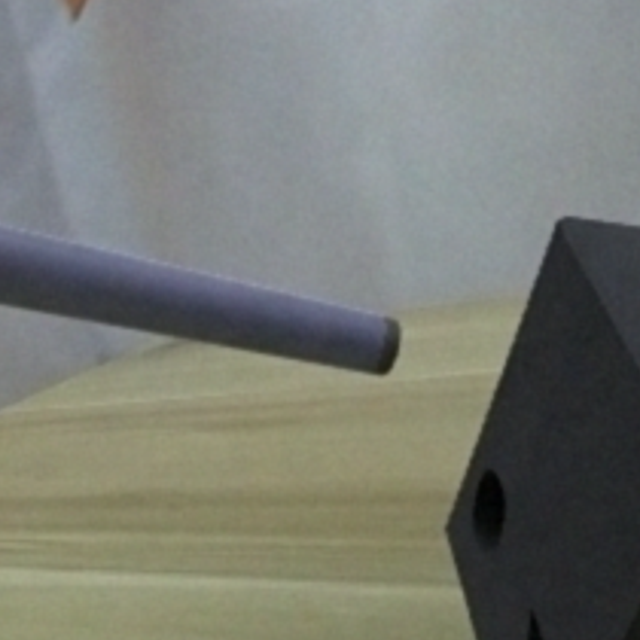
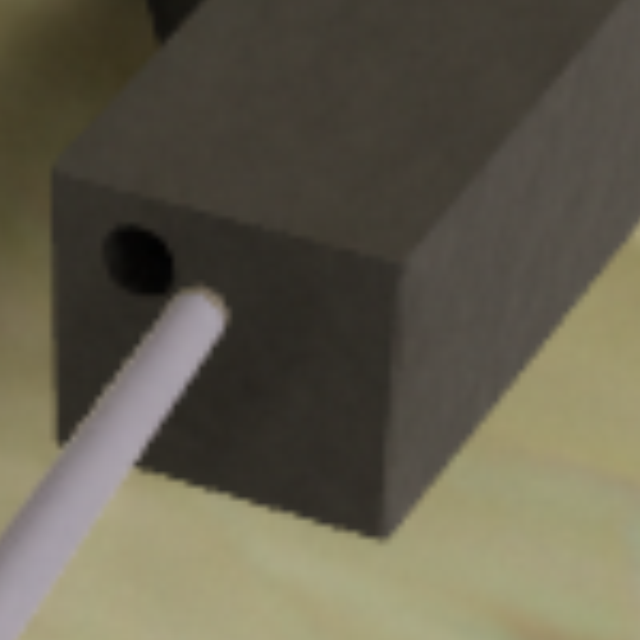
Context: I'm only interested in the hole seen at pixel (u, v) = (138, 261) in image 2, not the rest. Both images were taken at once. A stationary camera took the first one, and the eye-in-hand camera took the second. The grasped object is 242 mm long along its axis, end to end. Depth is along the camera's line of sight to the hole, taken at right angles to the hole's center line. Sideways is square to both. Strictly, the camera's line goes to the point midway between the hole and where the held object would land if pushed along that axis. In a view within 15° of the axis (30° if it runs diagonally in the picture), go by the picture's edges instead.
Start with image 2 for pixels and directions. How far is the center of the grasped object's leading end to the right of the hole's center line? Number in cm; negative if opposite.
0.58

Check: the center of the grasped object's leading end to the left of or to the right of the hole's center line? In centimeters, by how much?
right, 0.58 cm

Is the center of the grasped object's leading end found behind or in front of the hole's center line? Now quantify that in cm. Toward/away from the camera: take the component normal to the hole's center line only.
in front, 0.95 cm

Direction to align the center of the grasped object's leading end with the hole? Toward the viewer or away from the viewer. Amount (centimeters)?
away, 0.95 cm

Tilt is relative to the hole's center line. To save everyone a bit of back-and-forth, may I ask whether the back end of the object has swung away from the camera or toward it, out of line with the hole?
Toward

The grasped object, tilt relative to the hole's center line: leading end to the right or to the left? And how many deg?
left, 4°

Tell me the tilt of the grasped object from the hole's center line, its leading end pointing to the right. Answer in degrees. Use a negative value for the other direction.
-4
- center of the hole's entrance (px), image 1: (488, 513)
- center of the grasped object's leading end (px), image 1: (391, 347)
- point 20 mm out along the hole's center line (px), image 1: (202, 498)
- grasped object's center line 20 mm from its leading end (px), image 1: (87, 283)
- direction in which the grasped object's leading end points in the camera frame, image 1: [0.92, 0.21, 0.33]
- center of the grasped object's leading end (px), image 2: (202, 308)
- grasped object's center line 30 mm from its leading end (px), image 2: (26, 558)
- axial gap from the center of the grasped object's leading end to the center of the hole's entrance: 0.88 cm
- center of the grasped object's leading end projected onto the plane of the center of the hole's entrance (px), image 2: (262, 239)
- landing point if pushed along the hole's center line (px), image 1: (513, 359)
